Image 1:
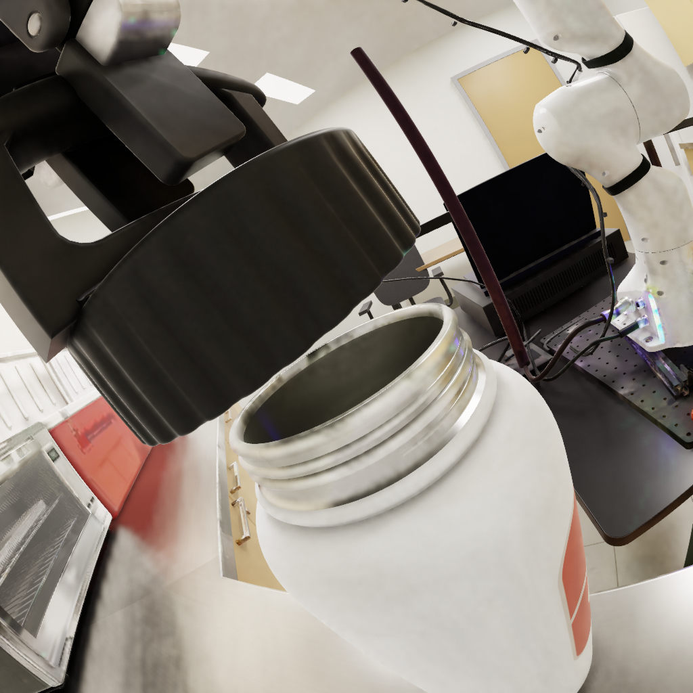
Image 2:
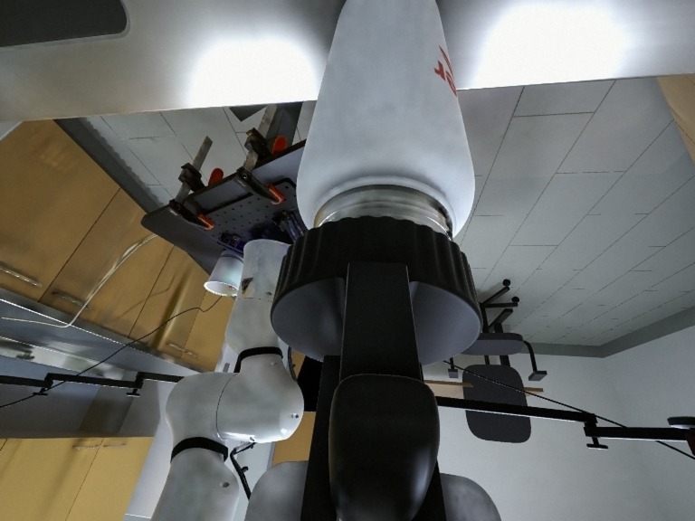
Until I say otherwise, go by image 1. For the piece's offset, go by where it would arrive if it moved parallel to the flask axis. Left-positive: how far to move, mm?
-6.7 mm
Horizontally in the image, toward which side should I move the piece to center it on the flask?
The right.
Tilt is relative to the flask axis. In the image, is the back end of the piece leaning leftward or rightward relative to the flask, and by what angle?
Leftward, 6°
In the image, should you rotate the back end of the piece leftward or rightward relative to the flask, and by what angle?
Rightward, 6°
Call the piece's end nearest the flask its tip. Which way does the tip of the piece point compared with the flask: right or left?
Right
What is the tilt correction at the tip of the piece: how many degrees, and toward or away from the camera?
6° toward the camera
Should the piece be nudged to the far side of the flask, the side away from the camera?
Yes
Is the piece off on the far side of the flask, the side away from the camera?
No
